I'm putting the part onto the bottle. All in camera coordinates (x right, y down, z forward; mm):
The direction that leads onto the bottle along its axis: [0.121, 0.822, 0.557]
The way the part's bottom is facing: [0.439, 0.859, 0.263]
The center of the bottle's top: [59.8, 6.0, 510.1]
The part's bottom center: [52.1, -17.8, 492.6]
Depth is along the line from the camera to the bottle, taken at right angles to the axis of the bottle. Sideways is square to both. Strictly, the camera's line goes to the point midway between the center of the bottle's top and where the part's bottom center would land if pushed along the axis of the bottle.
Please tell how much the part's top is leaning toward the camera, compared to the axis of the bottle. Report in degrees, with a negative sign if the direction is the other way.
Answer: -15
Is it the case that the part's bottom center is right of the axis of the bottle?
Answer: No
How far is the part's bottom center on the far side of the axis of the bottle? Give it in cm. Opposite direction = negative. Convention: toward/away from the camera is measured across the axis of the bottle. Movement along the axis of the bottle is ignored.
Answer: -0.1
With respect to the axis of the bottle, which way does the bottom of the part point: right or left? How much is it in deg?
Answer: 20° right
